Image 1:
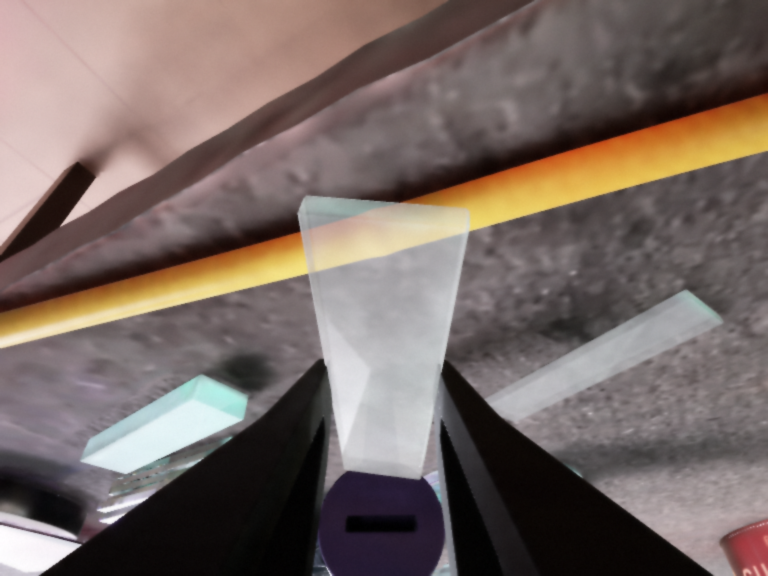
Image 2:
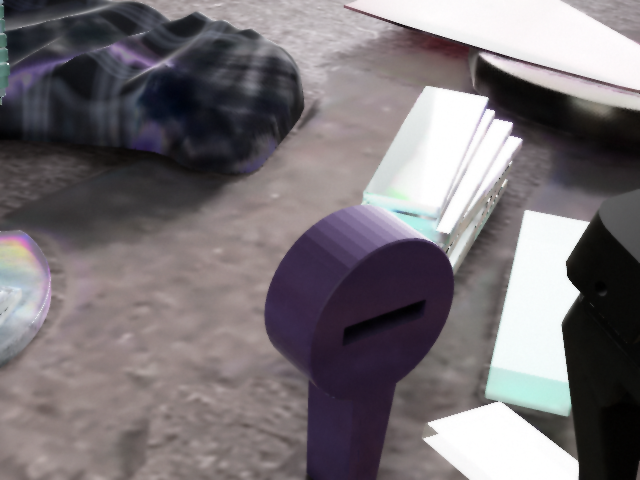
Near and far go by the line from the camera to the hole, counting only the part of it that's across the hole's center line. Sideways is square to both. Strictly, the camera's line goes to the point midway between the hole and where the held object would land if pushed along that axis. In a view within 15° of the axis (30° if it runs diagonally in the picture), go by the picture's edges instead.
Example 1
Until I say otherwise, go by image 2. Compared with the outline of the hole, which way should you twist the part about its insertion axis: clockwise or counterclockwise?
Twist it counterclockwise.

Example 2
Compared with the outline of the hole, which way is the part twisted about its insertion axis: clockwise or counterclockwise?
It's twisted clockwise.

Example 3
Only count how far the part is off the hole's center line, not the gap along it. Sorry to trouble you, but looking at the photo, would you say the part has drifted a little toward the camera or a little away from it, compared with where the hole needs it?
away

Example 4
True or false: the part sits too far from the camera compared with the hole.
True

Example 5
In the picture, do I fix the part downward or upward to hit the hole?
Fix it upward in the picture.
